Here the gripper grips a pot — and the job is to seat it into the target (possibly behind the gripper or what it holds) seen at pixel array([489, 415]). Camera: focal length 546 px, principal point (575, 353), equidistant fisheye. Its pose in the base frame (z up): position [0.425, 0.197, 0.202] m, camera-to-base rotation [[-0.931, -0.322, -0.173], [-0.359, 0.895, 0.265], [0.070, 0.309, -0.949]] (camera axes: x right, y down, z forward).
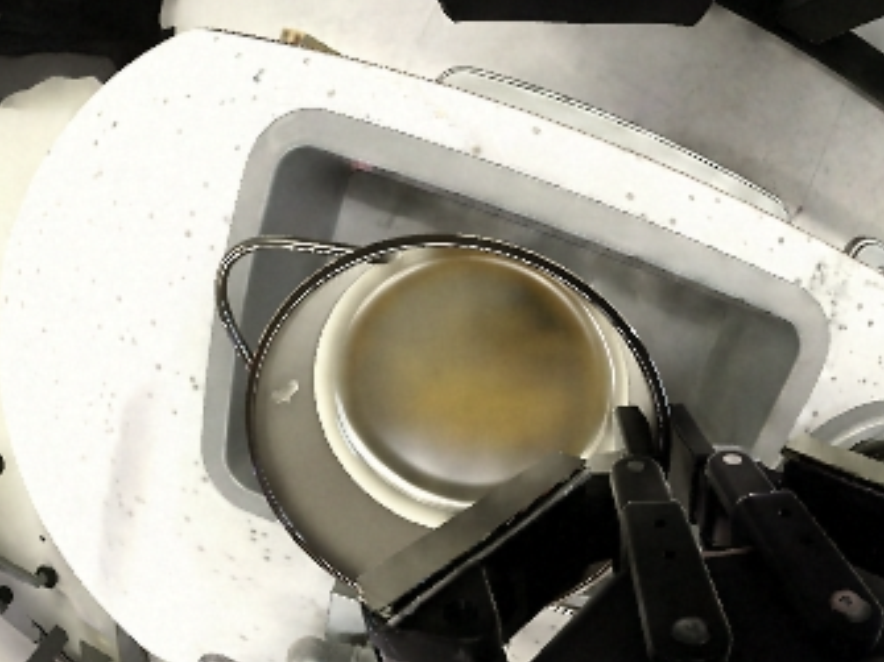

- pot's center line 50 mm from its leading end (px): (453, 447)
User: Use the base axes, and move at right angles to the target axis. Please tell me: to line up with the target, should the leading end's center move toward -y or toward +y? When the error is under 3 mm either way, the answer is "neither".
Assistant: +y
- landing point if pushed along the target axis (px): (473, 383)
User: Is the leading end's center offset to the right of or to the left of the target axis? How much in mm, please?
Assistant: left, 9.3 mm
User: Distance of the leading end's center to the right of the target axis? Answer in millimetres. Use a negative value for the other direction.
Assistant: -9.3
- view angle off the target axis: 25.0°
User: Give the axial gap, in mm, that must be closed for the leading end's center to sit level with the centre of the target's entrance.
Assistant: Hard to tell from this far: probably 0 to 15 mm. A closer look would help.
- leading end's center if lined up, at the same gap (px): (489, 419)
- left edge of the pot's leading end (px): (346, 354)
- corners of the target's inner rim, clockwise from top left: (282, 137), (811, 331), (658, 611), (222, 478)
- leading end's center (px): (472, 386)
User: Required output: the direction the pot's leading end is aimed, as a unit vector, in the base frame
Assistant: [-0.01, -0.01, -1.00]
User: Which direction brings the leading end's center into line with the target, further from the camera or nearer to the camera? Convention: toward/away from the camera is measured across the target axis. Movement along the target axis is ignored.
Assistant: further
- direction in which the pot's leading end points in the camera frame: [-0.06, -0.31, 0.95]
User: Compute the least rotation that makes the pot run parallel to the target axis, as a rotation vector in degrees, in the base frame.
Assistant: [0, 0, 0]
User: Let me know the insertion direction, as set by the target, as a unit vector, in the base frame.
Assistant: [0.00, 0.00, -1.00]
